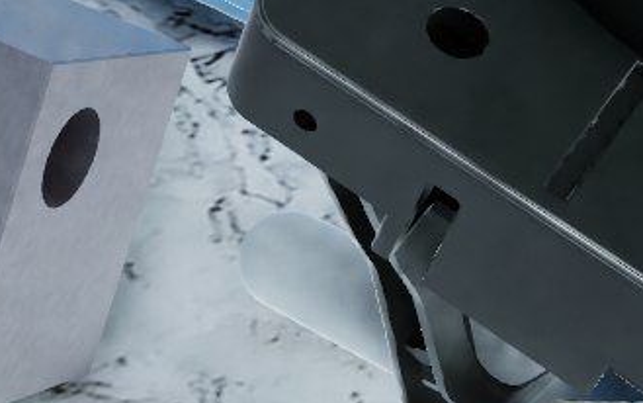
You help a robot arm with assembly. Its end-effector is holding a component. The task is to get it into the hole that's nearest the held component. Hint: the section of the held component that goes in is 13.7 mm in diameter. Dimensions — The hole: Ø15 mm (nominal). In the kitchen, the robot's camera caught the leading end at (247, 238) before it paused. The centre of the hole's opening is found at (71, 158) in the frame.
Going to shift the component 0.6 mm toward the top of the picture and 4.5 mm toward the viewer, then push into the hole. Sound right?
Not yet. Swing the component's back end 4 degrees toward the top of the picture, pivoting on its leading end. Then make that move, and guide it straight in.
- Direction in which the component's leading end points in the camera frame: [-0.82, -0.42, 0.40]
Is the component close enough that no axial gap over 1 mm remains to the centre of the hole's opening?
No
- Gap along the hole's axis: 26.7 mm
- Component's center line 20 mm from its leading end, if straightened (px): (378, 295)
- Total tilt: 4 degrees
